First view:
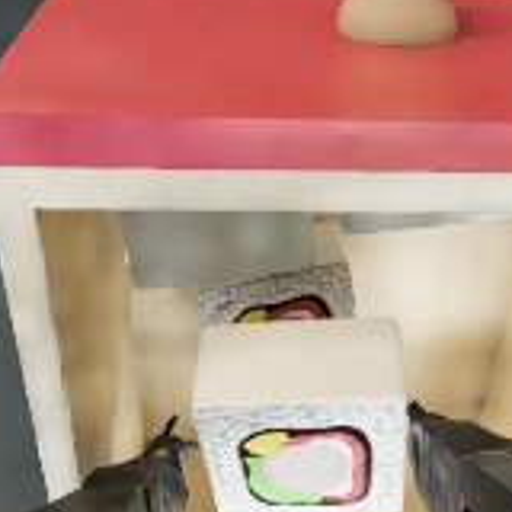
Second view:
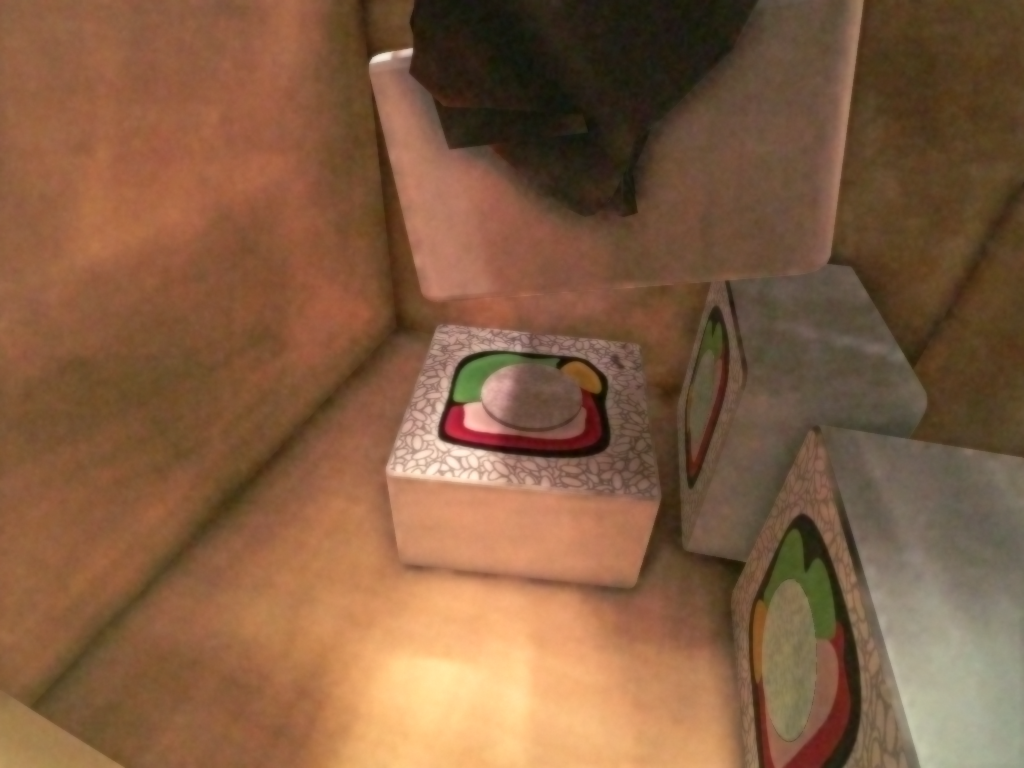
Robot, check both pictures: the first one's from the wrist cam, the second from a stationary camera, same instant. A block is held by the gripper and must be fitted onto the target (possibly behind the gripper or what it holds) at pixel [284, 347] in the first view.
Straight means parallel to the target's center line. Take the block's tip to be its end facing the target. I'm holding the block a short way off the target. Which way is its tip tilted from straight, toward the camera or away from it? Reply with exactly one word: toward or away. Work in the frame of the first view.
toward

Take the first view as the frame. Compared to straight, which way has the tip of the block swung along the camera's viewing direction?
Toward the camera

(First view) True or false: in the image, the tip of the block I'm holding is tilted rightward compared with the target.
True

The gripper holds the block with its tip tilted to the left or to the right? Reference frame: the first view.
The tip is tilted to the right.

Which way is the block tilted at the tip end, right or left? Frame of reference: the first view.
Right

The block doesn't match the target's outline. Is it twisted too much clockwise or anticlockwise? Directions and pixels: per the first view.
clockwise

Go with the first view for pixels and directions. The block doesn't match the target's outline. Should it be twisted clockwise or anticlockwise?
anticlockwise

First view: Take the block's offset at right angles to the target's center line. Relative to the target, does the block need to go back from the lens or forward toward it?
Back from the lens, 9.2 mm.

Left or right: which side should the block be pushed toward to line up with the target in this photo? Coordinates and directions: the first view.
left

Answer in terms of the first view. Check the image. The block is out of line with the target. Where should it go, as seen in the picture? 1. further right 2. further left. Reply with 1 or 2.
2

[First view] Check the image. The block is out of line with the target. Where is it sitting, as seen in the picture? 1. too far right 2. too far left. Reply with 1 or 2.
1
